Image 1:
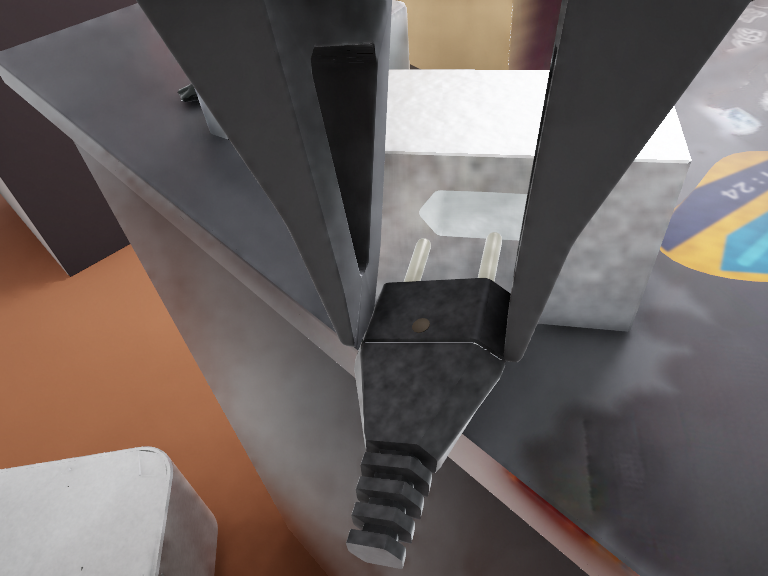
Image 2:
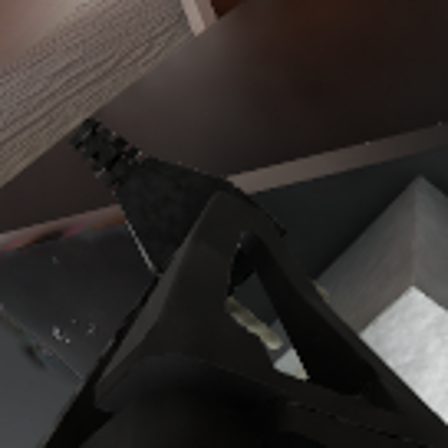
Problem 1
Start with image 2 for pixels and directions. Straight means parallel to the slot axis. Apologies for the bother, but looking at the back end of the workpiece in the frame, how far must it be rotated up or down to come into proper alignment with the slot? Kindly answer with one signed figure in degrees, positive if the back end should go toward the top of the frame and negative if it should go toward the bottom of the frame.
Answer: -4.6°

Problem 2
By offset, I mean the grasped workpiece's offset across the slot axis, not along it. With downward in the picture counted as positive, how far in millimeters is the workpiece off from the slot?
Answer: -7.9 mm
